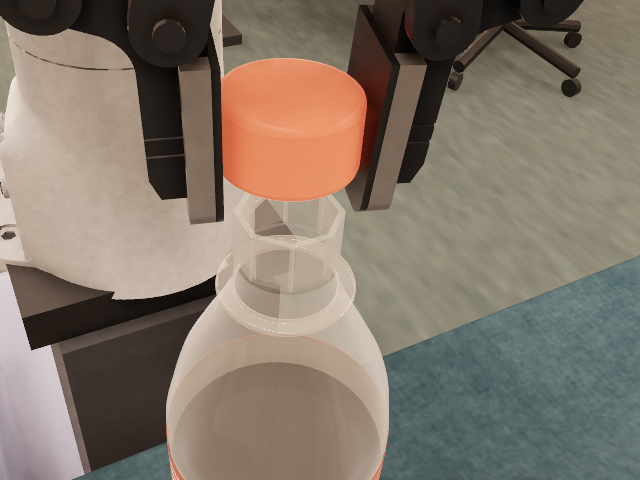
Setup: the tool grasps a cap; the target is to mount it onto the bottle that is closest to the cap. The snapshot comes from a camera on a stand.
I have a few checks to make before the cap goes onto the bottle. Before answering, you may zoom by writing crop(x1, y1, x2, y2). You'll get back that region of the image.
crop(120, 30, 410, 320)
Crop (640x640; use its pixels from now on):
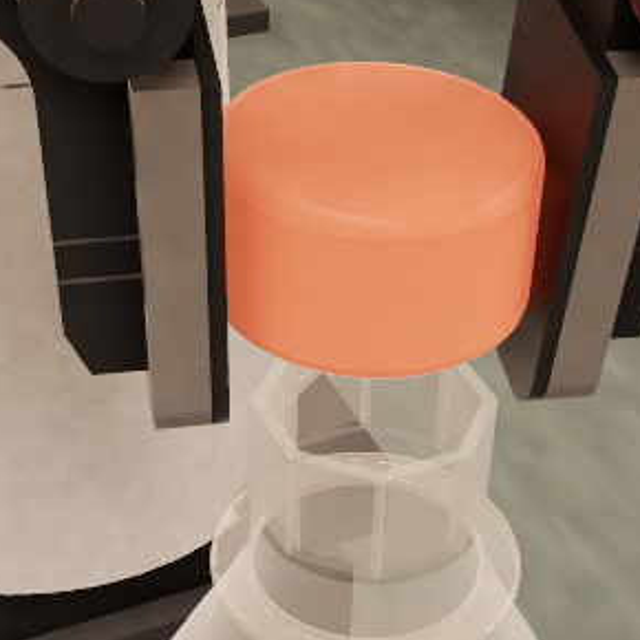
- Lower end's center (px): (370, 292)
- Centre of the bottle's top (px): (375, 399)
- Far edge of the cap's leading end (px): (375, 212)
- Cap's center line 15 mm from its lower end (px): (377, 147)
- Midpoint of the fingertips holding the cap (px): (362, 301)
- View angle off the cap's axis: 57°
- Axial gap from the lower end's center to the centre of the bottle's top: 12 mm
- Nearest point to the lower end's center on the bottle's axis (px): (381, 301)
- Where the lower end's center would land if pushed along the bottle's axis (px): (364, 390)
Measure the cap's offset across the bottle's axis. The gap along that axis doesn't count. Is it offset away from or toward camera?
Away
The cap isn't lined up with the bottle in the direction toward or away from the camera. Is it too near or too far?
Too far
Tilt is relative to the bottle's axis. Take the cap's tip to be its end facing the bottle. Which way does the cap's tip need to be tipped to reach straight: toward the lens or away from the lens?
Away from the lens, by 2°.
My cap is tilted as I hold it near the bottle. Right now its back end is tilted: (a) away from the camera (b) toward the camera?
a
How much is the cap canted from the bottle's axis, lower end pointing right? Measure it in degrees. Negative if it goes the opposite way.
1
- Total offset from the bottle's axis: 2 mm
